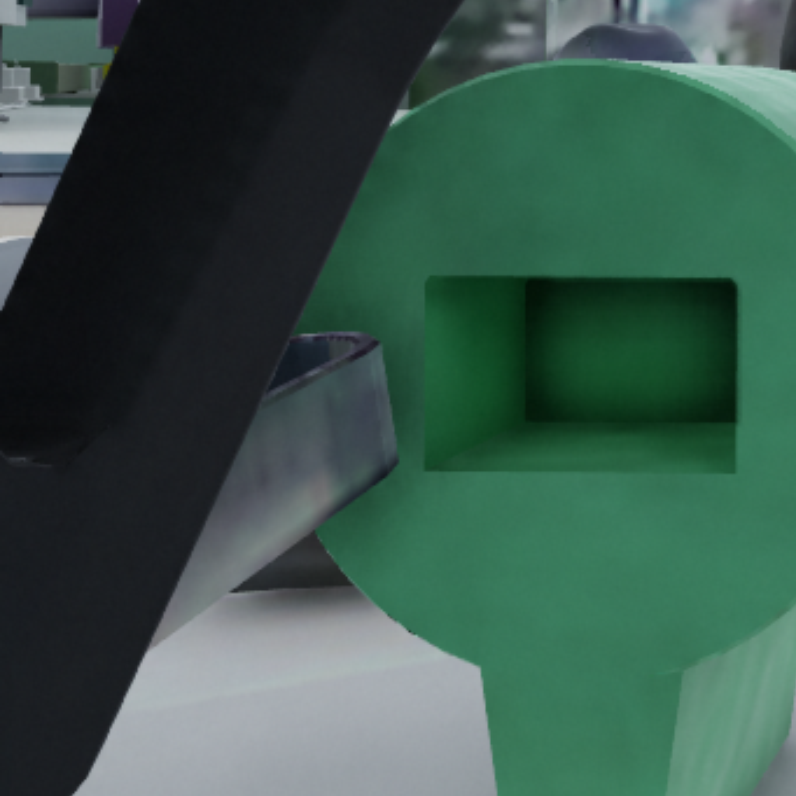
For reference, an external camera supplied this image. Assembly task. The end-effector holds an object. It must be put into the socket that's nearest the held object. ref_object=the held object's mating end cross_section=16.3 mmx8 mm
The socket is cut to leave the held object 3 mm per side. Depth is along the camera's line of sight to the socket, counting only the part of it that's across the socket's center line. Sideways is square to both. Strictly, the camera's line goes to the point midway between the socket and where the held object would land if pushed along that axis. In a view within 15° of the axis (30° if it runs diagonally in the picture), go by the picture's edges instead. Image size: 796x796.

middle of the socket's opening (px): [580, 374]
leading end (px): [323, 391]
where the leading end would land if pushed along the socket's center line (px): [388, 369]
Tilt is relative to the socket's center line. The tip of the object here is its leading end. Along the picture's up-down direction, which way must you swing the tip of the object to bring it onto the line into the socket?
Downward
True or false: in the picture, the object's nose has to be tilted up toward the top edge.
False
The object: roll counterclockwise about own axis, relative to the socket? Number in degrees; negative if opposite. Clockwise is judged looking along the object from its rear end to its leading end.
6
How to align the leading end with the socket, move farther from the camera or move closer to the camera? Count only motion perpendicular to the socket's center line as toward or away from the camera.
closer
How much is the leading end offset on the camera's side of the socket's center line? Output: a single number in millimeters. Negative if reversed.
-12.6
